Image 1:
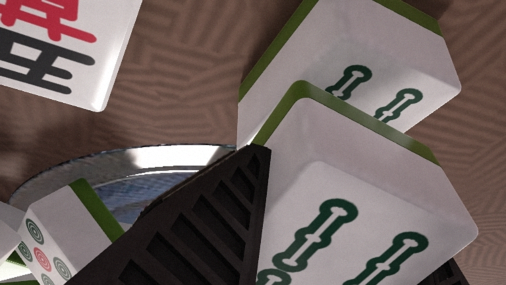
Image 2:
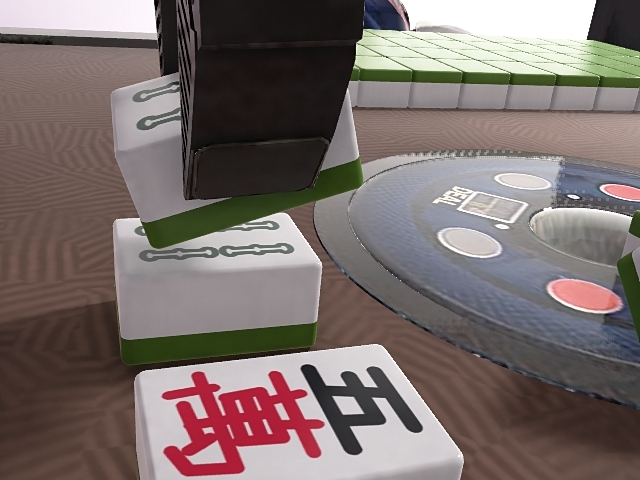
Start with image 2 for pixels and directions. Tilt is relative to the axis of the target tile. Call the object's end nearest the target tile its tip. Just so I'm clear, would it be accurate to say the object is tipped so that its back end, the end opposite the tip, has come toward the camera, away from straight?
Yes
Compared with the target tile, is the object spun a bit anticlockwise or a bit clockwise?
clockwise
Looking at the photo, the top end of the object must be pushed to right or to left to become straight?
right
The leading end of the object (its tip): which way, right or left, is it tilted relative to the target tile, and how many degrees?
Right, 16°
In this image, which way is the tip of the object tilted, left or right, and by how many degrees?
Right, 16 degrees
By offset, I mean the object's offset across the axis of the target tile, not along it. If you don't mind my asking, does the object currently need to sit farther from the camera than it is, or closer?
farther
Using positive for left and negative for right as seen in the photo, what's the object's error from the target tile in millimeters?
-7.7 mm
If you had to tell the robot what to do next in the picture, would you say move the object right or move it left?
I'd say move it left.
